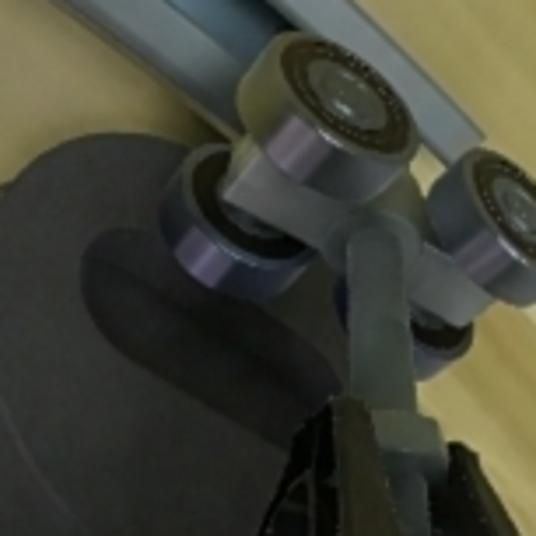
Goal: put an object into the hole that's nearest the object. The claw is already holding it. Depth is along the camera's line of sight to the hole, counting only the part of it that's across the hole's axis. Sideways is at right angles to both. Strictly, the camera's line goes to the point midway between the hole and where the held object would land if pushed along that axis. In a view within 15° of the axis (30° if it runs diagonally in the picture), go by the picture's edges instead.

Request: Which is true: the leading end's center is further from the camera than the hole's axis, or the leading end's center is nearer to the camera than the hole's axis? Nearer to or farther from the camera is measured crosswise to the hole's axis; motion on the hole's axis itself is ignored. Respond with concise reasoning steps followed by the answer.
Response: Leading end at (312, 280), hole at (229, 348)
Gap along the axis ≈ 20.0 mm
Pushed straight in, it lands at (256, 319)
Its miss has a component of 38.8 px further from the camera
Scale that way ≈ 2.58 px/mm
Offset = 38.8 / 2.58 = 15.0 mm
Answer: Further

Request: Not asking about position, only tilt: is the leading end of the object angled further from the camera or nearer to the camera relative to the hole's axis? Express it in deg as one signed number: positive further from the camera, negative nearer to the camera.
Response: 7

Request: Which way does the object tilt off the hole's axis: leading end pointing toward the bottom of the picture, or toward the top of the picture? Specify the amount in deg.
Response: 8° down

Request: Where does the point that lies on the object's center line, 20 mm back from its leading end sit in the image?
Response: (363, 229)

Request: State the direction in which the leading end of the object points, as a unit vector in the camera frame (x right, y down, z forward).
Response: [-0.59, 0.42, 0.69]

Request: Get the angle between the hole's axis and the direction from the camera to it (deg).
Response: 50

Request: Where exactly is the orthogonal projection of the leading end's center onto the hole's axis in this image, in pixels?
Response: (287, 308)
